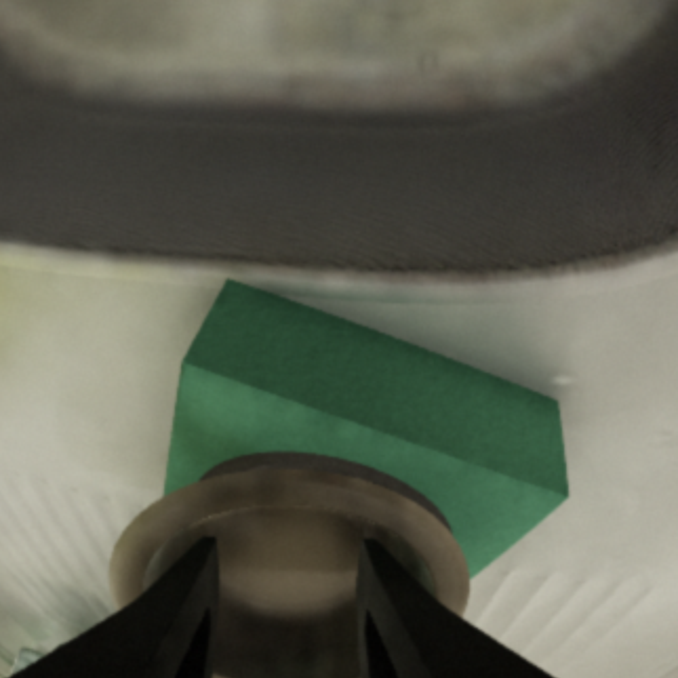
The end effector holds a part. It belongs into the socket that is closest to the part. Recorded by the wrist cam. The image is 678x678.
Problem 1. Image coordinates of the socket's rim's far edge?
[305, 583]
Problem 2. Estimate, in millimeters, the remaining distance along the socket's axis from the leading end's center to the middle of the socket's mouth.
9.9 mm
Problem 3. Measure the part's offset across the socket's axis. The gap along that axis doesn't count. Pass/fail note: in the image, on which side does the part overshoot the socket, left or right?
Left
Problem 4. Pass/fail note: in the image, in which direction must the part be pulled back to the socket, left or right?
Right
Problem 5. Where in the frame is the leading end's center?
[290, 550]
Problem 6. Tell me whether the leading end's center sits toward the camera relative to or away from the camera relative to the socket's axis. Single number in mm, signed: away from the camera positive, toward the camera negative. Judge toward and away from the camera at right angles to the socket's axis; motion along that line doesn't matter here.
-8.6
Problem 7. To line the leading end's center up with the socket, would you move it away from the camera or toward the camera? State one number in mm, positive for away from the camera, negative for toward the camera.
+8.6
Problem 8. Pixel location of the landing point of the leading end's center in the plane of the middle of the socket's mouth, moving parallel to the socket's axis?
[300, 512]
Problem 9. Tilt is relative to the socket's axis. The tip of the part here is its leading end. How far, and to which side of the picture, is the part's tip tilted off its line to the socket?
9° to the left
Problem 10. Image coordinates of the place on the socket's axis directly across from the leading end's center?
[310, 573]
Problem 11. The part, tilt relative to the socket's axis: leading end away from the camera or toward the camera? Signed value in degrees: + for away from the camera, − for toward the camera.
+17
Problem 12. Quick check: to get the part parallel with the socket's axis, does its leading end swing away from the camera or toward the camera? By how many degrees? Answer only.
Toward, 17°
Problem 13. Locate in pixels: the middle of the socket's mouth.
[319, 536]
